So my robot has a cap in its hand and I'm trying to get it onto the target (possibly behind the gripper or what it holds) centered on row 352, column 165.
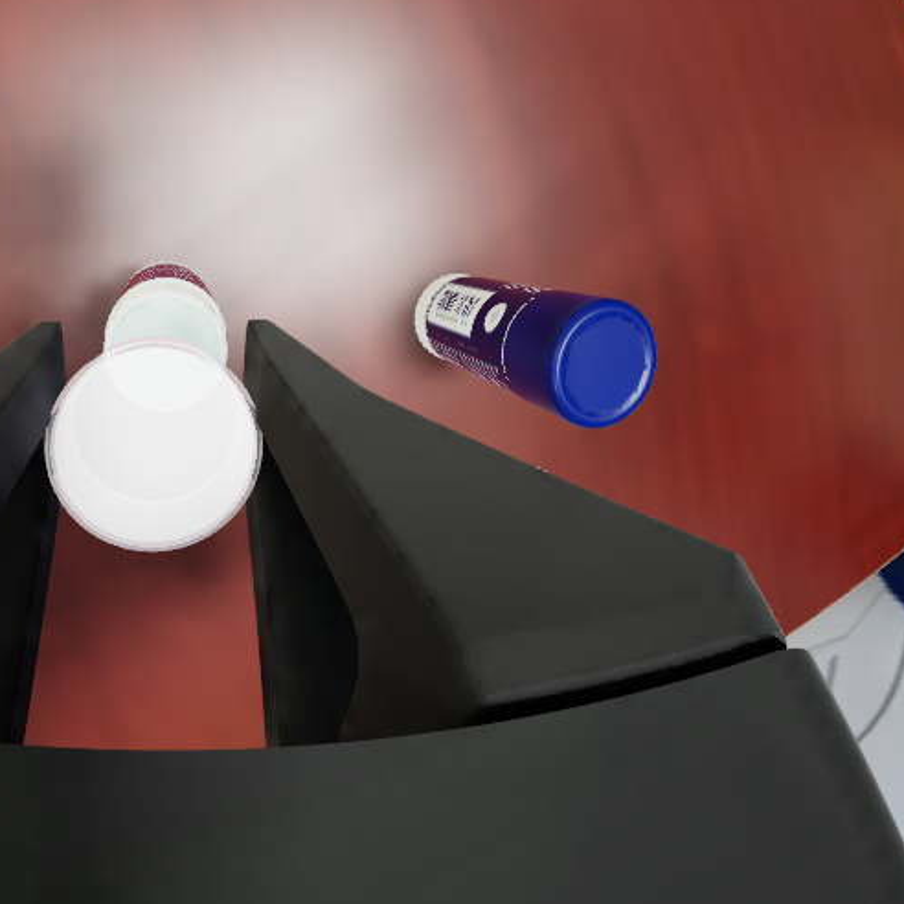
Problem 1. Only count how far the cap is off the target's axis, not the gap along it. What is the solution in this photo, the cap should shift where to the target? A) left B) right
B
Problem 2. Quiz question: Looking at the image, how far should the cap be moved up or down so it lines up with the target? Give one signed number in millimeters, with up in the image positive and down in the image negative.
+5.0 mm
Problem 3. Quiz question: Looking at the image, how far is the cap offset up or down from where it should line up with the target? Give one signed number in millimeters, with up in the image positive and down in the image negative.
-5.0 mm
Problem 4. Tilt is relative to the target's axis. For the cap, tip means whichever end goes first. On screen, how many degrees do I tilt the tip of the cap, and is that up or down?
6°, up
